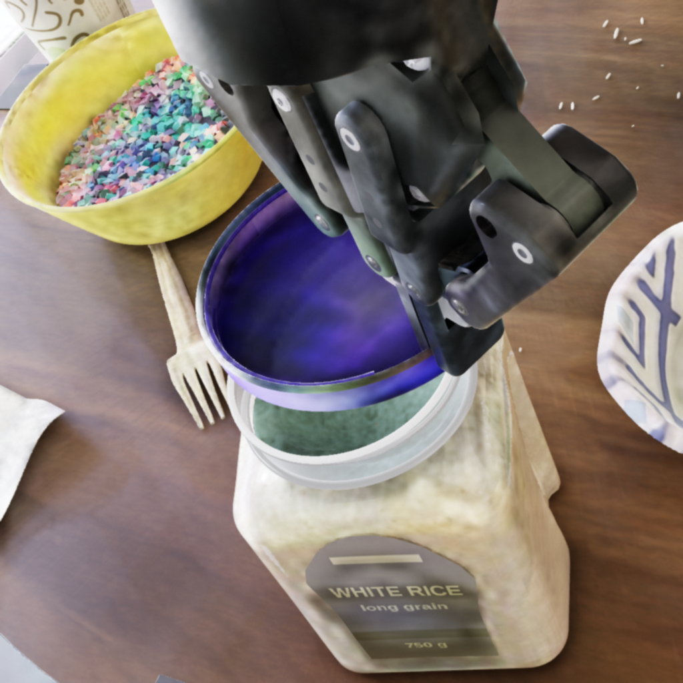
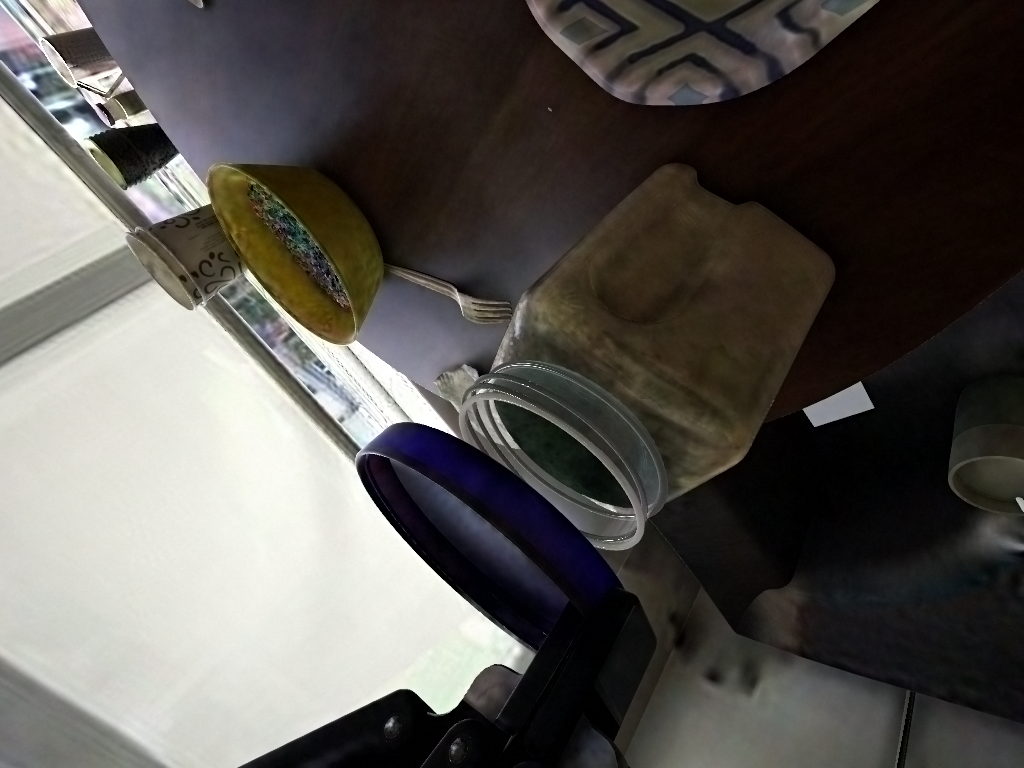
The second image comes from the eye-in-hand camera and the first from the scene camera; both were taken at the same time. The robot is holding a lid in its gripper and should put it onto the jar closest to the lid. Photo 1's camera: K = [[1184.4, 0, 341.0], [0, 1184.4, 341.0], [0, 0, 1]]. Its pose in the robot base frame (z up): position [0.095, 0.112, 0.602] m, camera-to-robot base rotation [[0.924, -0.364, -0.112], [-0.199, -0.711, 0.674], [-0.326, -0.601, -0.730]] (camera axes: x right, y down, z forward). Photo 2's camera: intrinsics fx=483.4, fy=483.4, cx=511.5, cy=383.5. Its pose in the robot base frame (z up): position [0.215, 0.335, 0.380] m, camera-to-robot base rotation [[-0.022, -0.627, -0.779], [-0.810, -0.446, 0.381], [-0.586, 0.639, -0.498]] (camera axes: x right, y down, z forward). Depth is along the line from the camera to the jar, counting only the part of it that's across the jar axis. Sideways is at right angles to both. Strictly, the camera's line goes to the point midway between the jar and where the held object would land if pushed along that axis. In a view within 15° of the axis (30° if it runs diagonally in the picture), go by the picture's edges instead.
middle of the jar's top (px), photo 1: [339, 357]
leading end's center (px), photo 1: [360, 286]
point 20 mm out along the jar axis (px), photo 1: [319, 321]
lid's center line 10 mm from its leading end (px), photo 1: [350, 265]
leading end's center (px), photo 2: [498, 536]
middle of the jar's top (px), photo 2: [541, 478]
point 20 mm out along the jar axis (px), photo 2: [511, 518]
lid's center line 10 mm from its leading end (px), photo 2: [479, 561]
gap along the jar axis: 33.2 mm
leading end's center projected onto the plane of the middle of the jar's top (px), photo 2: [555, 461]
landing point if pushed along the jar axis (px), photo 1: [391, 348]

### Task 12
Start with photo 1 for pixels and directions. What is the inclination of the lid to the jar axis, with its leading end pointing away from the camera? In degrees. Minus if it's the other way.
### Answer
-1

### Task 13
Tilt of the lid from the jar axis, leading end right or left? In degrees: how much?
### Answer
1 degree left

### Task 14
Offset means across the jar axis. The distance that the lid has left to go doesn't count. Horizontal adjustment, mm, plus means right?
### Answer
-17.1 mm

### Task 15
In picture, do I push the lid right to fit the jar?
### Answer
No

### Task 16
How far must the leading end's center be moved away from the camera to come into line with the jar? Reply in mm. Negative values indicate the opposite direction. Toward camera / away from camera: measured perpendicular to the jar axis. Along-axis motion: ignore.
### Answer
+7.7

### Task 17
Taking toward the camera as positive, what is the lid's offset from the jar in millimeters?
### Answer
7.7 mm
